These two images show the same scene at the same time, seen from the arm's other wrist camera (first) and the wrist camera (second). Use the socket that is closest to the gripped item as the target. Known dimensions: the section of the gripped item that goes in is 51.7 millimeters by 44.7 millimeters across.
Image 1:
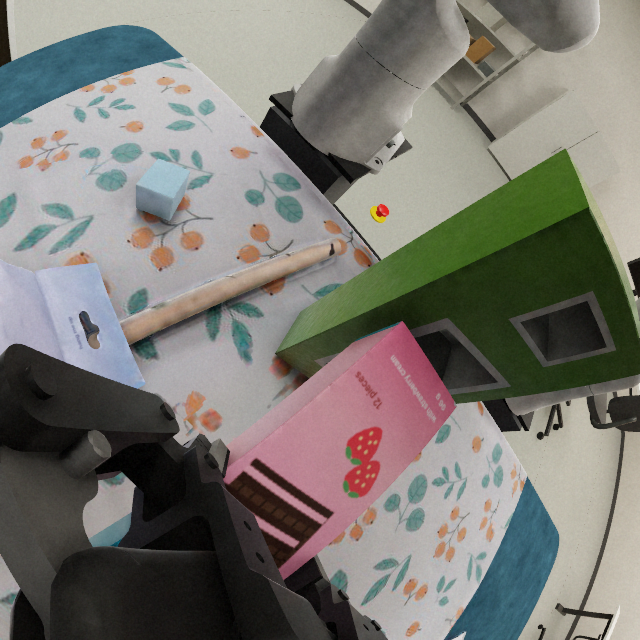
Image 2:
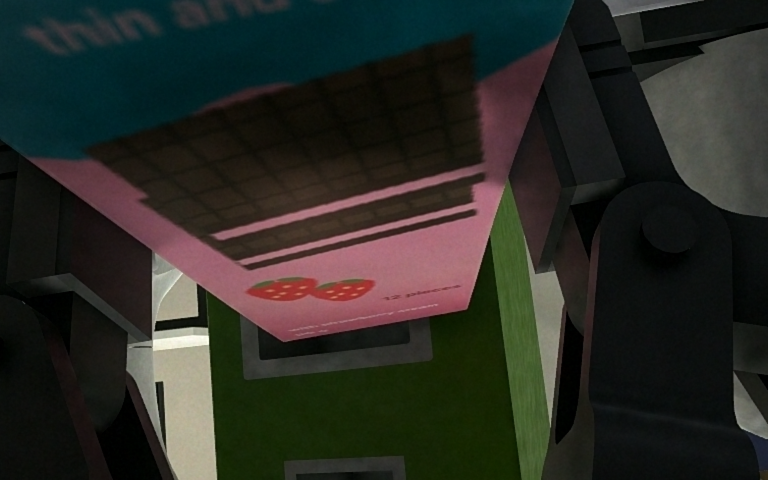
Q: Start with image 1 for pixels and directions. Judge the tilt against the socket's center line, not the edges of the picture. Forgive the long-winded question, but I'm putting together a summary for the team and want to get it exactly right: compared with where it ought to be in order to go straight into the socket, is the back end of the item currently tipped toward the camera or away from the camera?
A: Toward
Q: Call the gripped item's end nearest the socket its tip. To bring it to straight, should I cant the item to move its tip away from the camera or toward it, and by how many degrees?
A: Tip toward the camera, 9°
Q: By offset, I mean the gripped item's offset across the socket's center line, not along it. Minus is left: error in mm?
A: -19 mm
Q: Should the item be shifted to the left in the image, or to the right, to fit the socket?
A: It should be shifted to the right.
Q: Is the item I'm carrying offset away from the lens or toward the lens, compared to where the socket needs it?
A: It's offset toward the lens.
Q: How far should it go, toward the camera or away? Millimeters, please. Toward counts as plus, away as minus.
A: -10 mm
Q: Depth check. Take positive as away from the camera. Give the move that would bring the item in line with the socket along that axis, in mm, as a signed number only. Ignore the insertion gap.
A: +10
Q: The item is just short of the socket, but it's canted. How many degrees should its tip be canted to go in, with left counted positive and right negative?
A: +20°
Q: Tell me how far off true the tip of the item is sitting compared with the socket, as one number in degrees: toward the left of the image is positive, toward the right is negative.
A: -20°
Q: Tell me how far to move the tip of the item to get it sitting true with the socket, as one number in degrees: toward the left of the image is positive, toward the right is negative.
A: 20°
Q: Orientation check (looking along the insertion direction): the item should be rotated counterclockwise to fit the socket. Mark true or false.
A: False
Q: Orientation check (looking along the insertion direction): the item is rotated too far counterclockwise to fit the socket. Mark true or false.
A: True
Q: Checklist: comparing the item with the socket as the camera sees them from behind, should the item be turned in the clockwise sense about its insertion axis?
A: Yes
